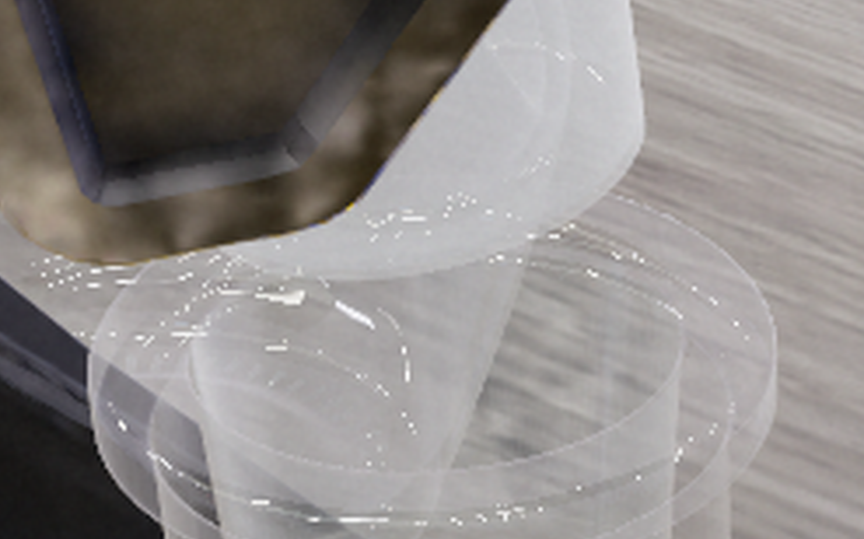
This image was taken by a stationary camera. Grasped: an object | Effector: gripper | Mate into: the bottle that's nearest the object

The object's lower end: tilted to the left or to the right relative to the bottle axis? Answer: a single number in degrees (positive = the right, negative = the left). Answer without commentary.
9
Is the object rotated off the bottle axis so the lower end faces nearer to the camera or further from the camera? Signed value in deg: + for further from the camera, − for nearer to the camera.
1
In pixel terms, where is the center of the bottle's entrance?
(436, 330)
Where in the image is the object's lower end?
(420, 156)
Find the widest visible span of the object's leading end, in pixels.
465
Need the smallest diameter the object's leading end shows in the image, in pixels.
221
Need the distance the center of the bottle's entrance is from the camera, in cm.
16.5 cm
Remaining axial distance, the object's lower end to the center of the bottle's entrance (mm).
9.8 mm
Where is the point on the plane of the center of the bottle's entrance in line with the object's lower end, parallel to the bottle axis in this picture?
(434, 332)
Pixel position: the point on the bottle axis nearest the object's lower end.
(422, 154)
